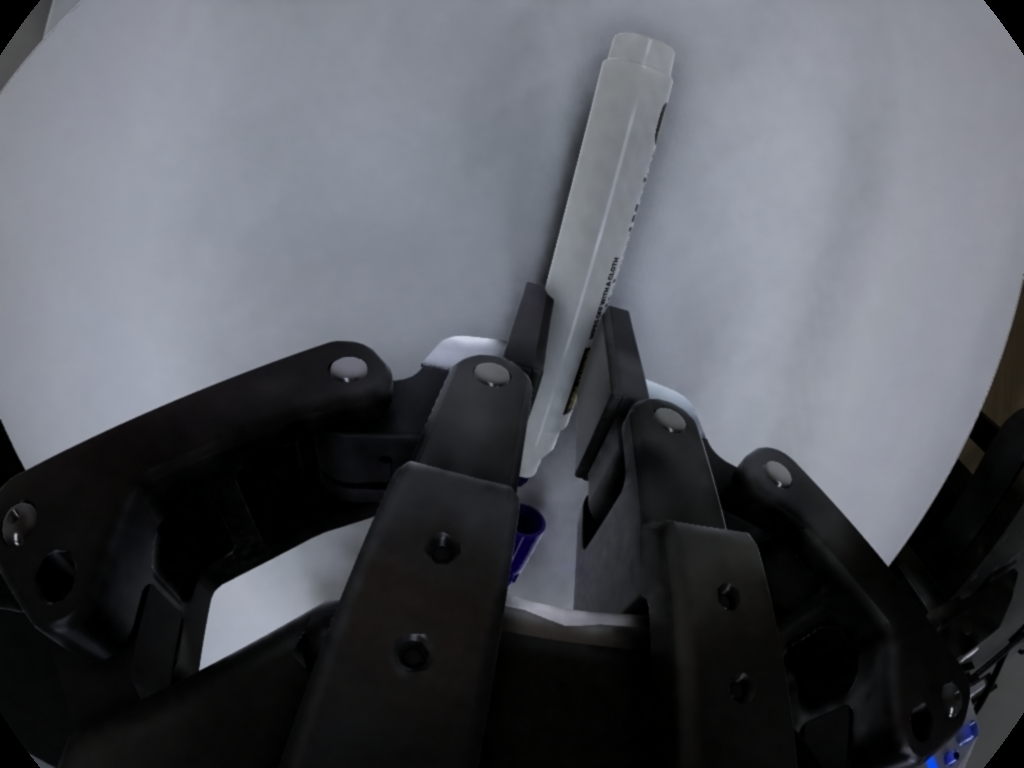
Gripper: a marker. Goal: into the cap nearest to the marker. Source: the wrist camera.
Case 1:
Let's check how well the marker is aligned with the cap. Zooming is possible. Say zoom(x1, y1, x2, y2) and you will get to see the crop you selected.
zoom(410, 390, 590, 570)
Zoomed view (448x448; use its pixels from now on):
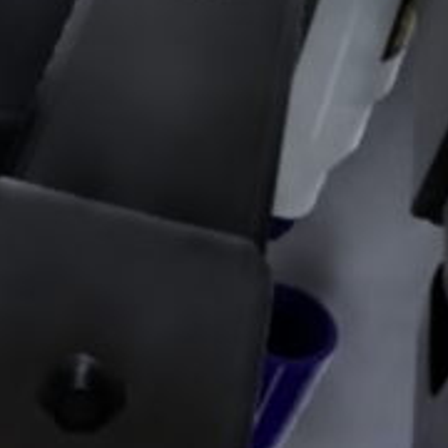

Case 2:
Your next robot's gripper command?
Swing the marker's back end 3° right and 5° to the far side, pivoting on its leading end. Move the marker 5.9 mm right and 3.9 mm to the far side. Then push it straight in.

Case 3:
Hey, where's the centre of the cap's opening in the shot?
(284, 322)

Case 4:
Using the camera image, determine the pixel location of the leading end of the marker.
(270, 237)

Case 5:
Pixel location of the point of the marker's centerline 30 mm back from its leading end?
(330, 50)

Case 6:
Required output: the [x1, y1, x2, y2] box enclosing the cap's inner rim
[237, 287, 329, 358]

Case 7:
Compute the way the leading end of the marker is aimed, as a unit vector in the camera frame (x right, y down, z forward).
[-0.20, 0.82, 0.54]

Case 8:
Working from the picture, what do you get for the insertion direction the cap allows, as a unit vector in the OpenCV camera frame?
[-0.27, 0.84, 0.47]

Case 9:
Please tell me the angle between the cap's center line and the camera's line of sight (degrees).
45°

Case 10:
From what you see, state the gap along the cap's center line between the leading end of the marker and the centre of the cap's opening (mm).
16.7 mm

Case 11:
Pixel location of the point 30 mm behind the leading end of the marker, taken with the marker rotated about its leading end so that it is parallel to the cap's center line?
(348, 41)

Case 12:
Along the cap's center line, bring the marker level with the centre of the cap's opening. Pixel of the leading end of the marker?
(235, 323)

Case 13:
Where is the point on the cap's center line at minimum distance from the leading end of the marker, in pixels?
(322, 237)
